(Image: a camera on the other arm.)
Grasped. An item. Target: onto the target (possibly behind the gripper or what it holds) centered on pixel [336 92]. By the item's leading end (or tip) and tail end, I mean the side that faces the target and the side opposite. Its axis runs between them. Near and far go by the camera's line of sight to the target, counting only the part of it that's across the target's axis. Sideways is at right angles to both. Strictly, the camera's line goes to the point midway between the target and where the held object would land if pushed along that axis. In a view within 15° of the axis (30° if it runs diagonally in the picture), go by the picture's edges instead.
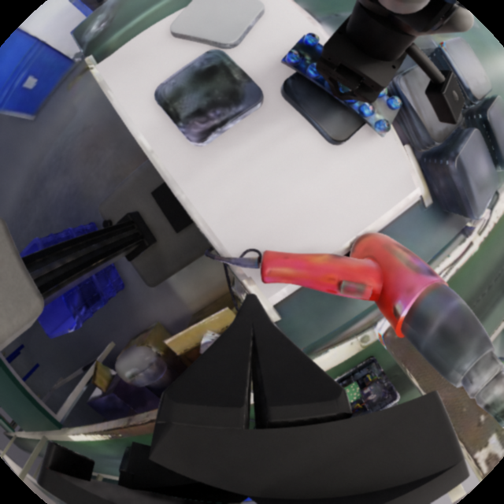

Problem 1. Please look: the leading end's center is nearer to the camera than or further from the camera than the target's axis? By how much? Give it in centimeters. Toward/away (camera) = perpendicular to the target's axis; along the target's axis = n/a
1.70 cm further

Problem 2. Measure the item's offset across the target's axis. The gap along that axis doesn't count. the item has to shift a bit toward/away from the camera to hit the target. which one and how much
toward, 17.0 mm

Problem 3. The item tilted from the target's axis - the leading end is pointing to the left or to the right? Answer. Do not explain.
Left

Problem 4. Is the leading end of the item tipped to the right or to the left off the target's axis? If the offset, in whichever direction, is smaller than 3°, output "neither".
neither

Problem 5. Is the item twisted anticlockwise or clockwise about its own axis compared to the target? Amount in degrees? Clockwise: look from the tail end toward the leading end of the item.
12.3° anticlockwise

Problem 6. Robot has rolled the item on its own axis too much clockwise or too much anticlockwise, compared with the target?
anticlockwise

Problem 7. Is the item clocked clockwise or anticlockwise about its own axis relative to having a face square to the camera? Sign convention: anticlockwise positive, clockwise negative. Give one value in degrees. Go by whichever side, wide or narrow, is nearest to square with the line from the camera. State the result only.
+9.1
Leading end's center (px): (345, 83)
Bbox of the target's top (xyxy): [276, 47, 386, 148]
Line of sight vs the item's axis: 36.9°
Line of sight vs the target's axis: 33.9°

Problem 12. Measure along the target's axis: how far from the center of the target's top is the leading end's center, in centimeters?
Unclear from this far: probably 0.00 to 2.30 cm. A closer look would help.
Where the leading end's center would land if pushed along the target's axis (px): (342, 85)
